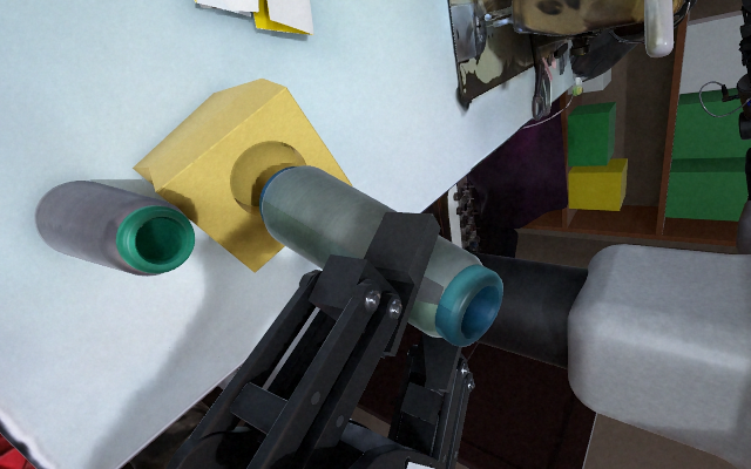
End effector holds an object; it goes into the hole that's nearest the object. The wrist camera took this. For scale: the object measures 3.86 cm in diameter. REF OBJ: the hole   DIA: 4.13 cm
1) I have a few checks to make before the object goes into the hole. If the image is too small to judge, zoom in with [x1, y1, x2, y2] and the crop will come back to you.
[220, 70, 610, 460]
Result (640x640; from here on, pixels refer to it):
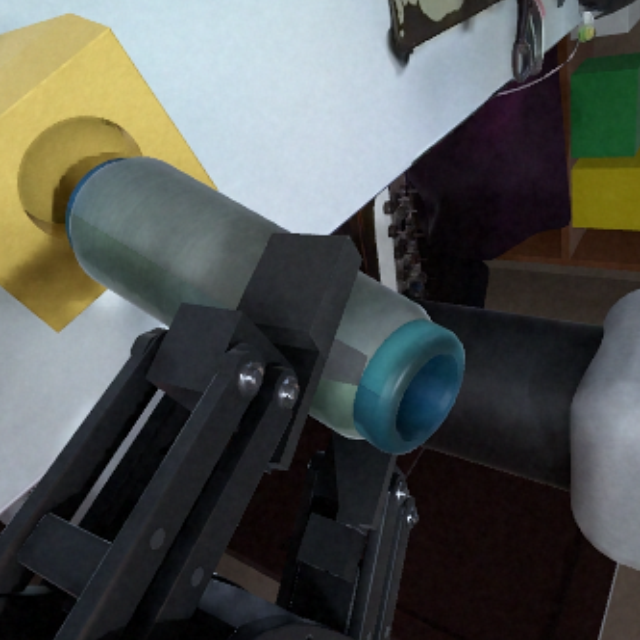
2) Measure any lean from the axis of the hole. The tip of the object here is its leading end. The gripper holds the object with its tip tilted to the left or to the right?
The tip is tilted to the left.
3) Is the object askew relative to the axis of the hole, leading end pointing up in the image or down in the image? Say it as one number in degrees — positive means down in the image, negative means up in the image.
4
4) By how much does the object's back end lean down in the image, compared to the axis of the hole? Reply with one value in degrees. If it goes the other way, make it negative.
-4
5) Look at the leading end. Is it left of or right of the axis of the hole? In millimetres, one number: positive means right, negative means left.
2
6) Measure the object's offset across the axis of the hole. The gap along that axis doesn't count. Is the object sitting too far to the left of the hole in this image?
No
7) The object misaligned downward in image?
Yes
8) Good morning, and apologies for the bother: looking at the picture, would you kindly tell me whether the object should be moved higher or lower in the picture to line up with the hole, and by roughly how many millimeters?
Higher, by 3 mm
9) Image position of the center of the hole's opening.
[85, 181]
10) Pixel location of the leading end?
[122, 216]
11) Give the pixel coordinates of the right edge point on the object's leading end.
[173, 201]
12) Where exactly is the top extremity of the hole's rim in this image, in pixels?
[75, 116]
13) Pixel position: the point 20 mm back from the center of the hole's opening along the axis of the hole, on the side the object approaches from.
[107, 203]
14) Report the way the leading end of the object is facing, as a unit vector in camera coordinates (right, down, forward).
[-0.62, -0.34, 0.70]
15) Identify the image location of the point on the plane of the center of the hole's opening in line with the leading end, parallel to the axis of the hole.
[93, 188]
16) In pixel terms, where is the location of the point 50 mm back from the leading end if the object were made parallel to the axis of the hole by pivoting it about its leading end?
[203, 295]
